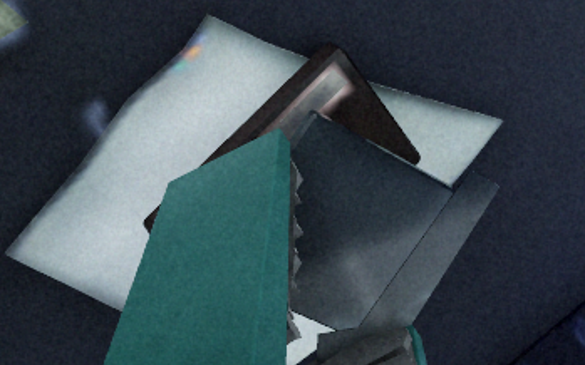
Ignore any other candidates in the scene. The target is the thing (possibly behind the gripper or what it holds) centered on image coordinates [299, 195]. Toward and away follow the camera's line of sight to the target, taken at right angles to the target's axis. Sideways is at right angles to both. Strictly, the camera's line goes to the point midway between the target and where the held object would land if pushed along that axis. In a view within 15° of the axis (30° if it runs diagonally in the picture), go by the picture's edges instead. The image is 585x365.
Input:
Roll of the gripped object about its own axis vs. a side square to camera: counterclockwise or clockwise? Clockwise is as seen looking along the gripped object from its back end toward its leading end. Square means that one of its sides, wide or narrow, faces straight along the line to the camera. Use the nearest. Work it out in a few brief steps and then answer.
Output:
Across its leading end, its midline runs from (279, 299) to (384, 147)
Square to the camera, that would run from (247, 272) to (413, 178)
So it's rolled about 30° counterclockwise
=> Counterclockwise
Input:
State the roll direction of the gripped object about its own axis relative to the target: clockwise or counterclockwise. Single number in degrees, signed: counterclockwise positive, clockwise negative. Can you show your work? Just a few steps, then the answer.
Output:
Across its leading end, its midline runs from (279, 299) to (384, 147)
Matched to the target, that would run from (256, 284) to (405, 165)
So it's rolled about 19° counterclockwise
=> 19
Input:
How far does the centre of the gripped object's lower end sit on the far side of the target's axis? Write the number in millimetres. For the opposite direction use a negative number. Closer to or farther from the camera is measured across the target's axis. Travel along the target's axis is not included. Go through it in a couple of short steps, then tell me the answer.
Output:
Leading end at (330, 225), target at (299, 195)
Gap along the axis ≈ 13.3 mm
Pushed straight on, it lands at (298, 193)
Its miss has a component of 2.0 px towards the camera
Scale that way ≈ 3.5 px/mm
Offset = 2.0 / 3.5 = 0.6 mm
=> -0.6
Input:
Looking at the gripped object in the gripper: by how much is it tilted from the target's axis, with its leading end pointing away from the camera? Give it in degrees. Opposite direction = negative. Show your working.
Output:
Leading end at (330, 225)
10 mm back along its center line: (345, 252)
If it were straight, that would be at (358, 252)
The difference has a component of 7.8 px towards the camera
At about 3.68 px/mm, that's 7.8 / 3.68 = 2.1 mm
Its back end leans asin(2.1 / 10) = 12° that way, so its leading end points away from the camera
=> 12
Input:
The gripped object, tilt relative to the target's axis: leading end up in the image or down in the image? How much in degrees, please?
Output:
Up, 10°
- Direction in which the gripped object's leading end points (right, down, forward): [-0.20, -0.32, 0.93]
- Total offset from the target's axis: 0.6 mm
